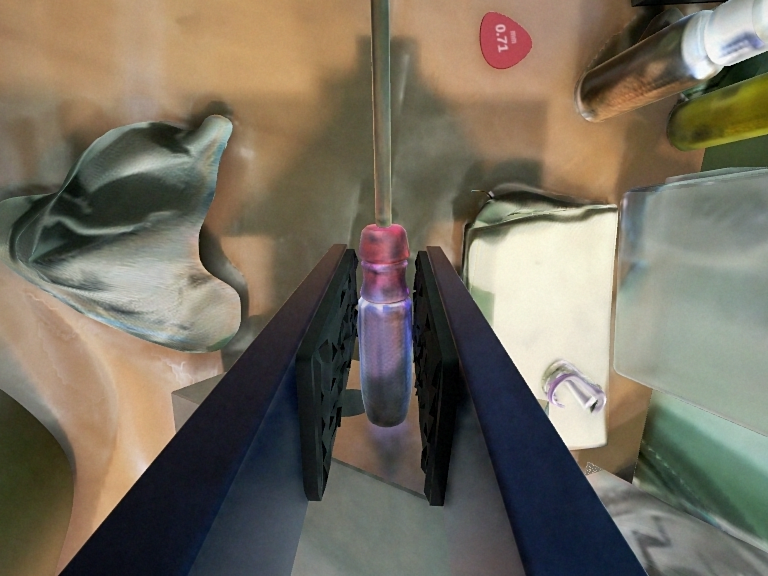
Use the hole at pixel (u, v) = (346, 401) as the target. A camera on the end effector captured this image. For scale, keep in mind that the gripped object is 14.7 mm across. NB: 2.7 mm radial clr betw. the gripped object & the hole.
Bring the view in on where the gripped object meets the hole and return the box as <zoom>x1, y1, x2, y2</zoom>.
<zoom>250, 230, 520, 500</zoom>
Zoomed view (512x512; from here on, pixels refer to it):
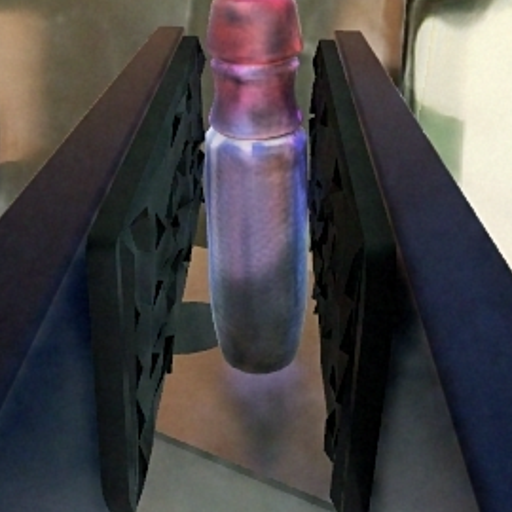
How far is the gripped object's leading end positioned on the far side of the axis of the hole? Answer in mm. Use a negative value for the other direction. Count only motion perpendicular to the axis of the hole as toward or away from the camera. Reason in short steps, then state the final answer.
Leading end at (259, 351), hole at (183, 325)
Gap along the axis ≈ 1.4 mm
Pushed straight in, it lands at (259, 360)
Its miss has a component of 38.5 px closer to the camera
Scale that way ≈ 2.89 px/mm
Offset = 38.5 / 2.89 = 13.3 mm
Answer: -13.3
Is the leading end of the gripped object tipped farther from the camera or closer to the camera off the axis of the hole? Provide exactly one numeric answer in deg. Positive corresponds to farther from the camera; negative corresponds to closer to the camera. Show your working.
If it were straight, the gripped object would be seen about 62° from end-on
It's seen about 49° from end-on
Its back end leans 62 - 49 = 13° closer to the camera, so its leading end points farther from the camera
Answer: 13
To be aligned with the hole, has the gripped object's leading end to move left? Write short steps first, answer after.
Leading end at (259, 351), hole at (183, 325)
Gap along the axis ≈ 1.4 mm
Pushed straight in, it lands at (259, 360)
Its miss has a component of 74.9 px right
Scale that way ≈ 5.99 px/mm
Offset = 74.9 / 5.99 = 12.5 mm
Answer: Yes
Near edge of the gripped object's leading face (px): (263, 381)
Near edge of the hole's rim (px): (181, 354)
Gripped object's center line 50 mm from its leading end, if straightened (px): (251, 33)
